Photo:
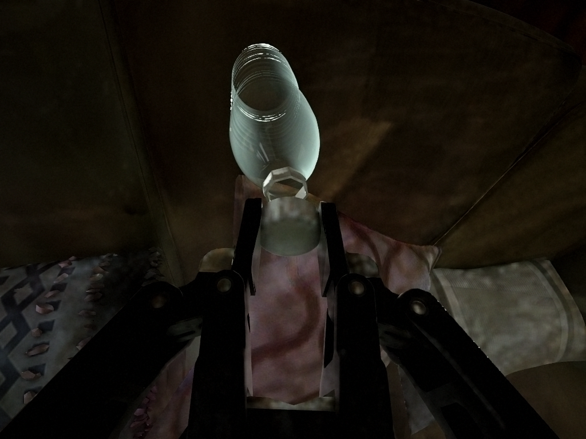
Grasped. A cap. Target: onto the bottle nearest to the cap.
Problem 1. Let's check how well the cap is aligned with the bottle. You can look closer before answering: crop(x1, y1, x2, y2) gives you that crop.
crop(240, 140, 360, 260)
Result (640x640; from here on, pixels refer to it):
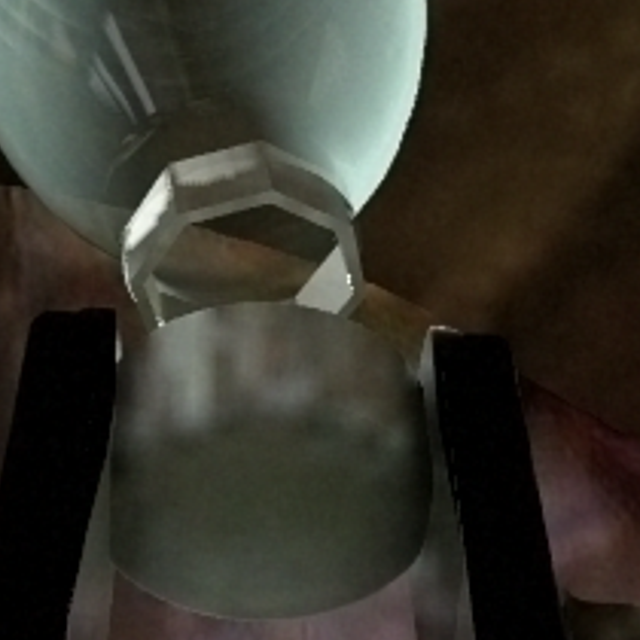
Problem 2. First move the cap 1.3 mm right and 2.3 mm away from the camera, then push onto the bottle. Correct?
No. Swing the cap's rear end 7° right, pivoting on its leading end. Then make that move, and guide it straight on.
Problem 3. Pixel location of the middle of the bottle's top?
(250, 289)
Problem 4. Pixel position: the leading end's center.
(262, 424)
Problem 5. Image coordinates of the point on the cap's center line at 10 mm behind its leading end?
(262, 510)
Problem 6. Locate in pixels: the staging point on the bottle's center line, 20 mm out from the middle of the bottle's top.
(278, 433)
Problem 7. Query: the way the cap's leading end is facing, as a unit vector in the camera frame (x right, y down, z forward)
[-0.01, -0.73, 0.69]
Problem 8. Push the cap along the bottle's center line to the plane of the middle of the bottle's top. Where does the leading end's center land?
(234, 275)
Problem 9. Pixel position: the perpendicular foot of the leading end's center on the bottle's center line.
(279, 437)
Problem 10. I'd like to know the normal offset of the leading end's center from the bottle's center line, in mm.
2.6 mm
